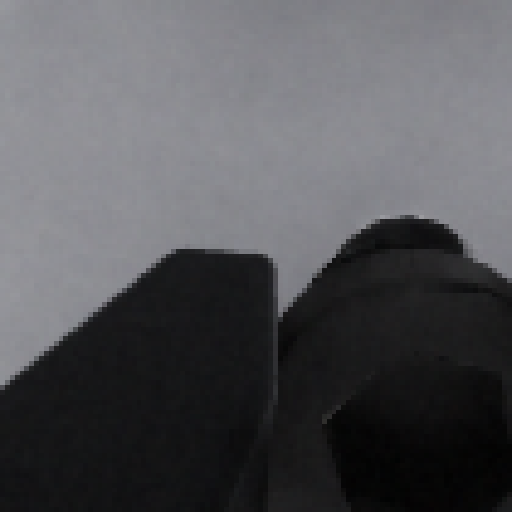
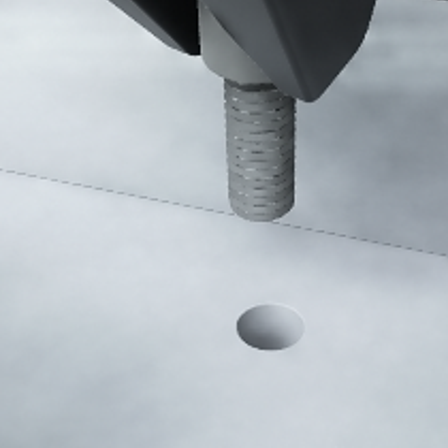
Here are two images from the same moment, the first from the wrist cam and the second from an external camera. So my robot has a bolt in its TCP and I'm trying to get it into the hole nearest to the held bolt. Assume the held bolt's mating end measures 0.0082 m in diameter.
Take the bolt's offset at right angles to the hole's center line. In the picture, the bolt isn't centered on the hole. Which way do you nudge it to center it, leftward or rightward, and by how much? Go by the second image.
Rightward, 1.3 mm
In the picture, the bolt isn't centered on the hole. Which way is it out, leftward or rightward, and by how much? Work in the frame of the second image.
Leftward, 1.3 mm
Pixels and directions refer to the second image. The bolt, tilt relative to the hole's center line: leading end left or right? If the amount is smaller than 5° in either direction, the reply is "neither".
neither
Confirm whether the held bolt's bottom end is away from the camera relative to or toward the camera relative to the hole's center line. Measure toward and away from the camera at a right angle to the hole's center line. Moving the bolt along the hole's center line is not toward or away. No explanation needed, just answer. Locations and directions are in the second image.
away
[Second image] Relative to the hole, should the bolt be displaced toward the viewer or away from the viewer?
Toward the viewer
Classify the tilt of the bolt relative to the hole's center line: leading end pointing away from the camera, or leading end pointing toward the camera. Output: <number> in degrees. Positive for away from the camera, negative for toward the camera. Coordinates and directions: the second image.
1
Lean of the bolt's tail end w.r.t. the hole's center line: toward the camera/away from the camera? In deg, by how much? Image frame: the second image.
toward, 1°
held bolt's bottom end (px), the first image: (383, 326)
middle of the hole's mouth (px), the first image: (406, 299)
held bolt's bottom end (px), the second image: (261, 201)
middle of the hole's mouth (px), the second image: (270, 325)
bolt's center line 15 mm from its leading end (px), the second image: (259, 96)
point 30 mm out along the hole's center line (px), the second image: (273, 137)
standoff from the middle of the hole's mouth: 19.2 mm
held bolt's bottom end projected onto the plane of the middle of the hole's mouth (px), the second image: (261, 314)
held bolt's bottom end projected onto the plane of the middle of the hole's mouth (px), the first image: (363, 278)
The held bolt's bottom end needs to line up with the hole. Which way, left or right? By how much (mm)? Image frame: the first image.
right, 2.3 mm
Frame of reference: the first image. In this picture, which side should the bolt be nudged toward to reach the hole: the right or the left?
It should be nudged toward the right.
